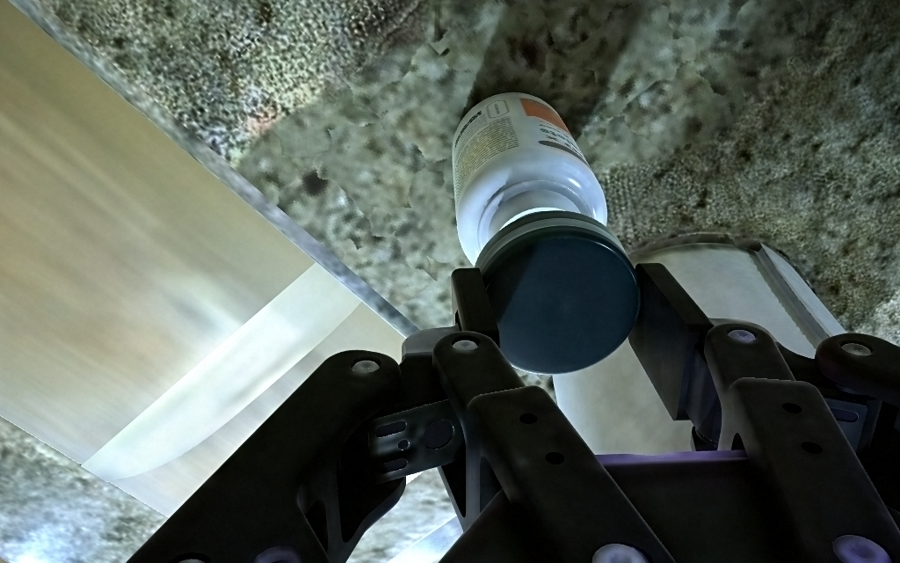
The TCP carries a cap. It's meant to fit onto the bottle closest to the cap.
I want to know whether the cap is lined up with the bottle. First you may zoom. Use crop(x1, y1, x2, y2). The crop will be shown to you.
crop(400, 100, 720, 420)
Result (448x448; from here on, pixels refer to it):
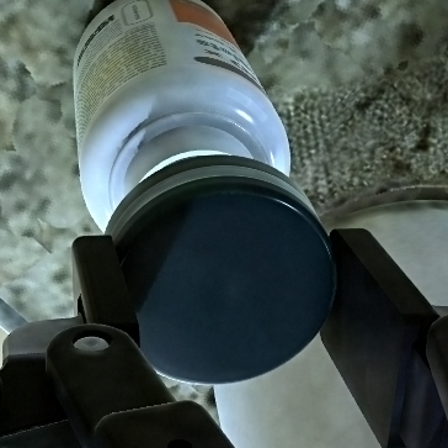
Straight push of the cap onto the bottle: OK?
Not yet. Shift the cap 10.0 mm away from the camera. Then push it straight on.
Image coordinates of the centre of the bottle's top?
[198, 217]
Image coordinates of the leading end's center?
[210, 255]
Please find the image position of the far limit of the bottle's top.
[217, 276]
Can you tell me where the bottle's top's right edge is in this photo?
[270, 195]
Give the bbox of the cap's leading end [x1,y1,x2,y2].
[100, 153, 320, 346]
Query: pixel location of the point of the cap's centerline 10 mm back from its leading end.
[218, 283]
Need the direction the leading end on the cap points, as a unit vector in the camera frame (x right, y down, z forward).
[-0.02, -0.48, 0.88]
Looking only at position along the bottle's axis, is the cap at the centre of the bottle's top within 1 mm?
No
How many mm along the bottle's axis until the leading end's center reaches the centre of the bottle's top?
34.3 mm
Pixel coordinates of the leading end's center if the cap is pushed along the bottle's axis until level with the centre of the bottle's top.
[186, 177]
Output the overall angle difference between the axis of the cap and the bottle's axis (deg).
0.2 deg
